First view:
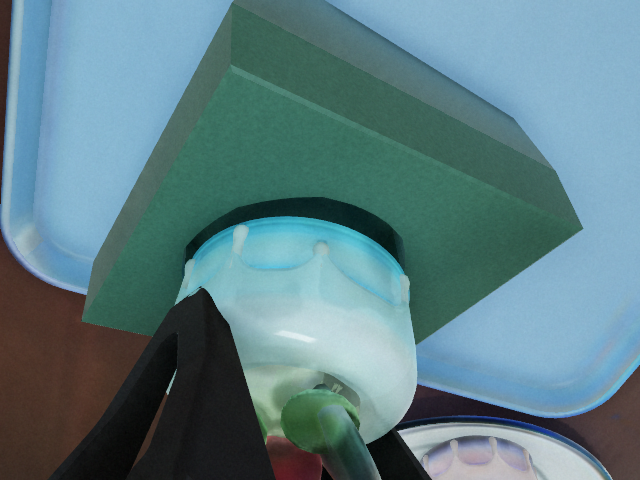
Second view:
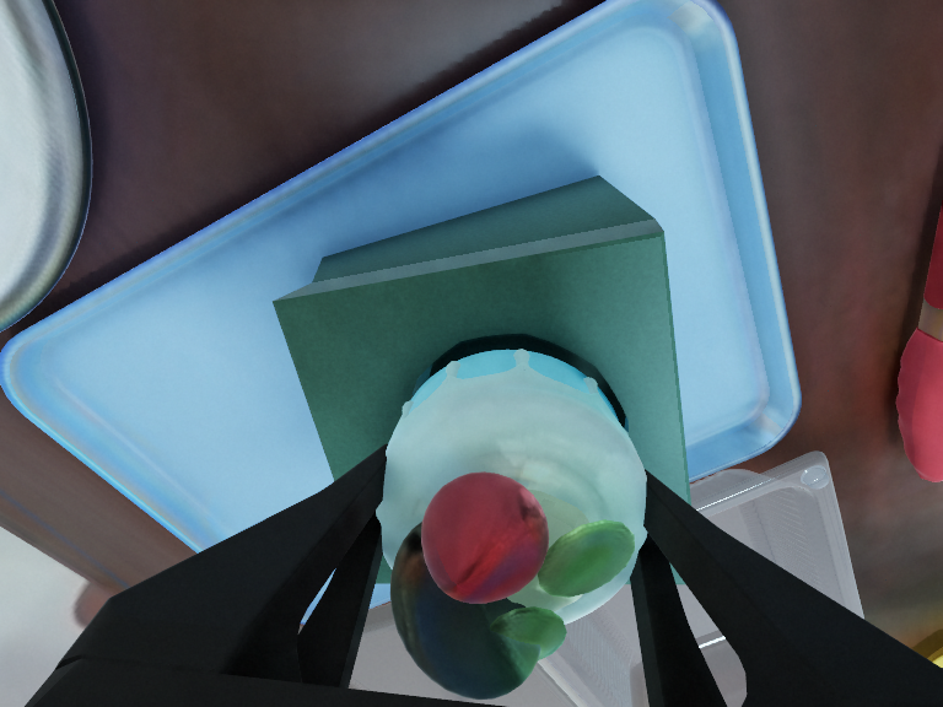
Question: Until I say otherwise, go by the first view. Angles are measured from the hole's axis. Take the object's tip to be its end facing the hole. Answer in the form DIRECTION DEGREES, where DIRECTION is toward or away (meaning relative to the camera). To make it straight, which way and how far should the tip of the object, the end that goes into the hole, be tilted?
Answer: toward 5.7

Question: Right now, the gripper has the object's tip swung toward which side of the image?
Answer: Right
